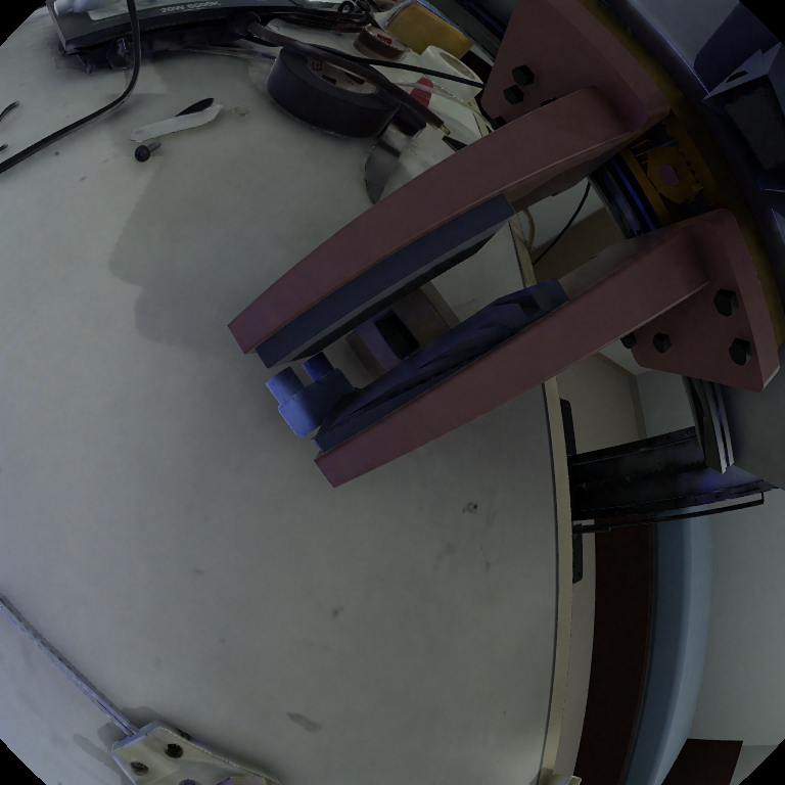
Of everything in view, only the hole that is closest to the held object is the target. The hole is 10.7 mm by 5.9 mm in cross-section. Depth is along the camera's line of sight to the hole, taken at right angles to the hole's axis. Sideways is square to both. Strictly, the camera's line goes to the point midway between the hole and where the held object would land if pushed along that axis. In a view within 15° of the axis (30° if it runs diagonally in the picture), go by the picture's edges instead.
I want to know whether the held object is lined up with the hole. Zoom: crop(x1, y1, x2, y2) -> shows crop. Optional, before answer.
crop(250, 240, 480, 470)
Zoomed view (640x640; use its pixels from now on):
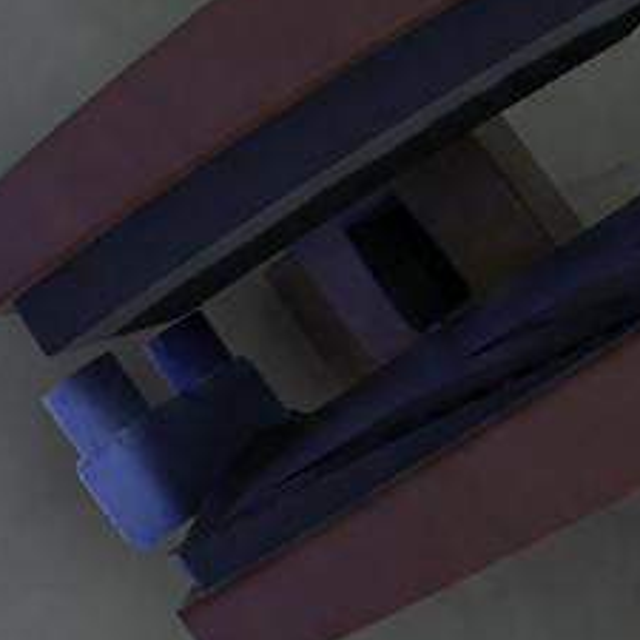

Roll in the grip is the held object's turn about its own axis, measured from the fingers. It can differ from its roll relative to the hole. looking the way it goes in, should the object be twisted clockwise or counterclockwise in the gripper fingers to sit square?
clockwise

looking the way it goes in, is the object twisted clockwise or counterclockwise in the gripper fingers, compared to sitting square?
counterclockwise

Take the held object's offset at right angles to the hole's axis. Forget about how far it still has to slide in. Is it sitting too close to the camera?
No

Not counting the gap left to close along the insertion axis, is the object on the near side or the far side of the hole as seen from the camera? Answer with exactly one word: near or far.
far

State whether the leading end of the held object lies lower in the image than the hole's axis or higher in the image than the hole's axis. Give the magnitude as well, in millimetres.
Lower, 0.3 mm

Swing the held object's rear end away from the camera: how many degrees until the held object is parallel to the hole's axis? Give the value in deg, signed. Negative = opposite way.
7

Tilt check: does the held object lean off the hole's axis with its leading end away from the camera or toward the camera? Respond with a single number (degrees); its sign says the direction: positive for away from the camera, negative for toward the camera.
7
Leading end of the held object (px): [231, 377]
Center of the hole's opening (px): [406, 264]
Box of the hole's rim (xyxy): [340, 189, 475, 338]
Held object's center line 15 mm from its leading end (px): [133, 445]
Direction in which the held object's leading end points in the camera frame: [0.20, -0.28, 0.94]
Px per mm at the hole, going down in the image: 12.5
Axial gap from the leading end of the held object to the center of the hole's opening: 18.1 mm
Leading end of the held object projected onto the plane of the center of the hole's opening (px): [328, 316]
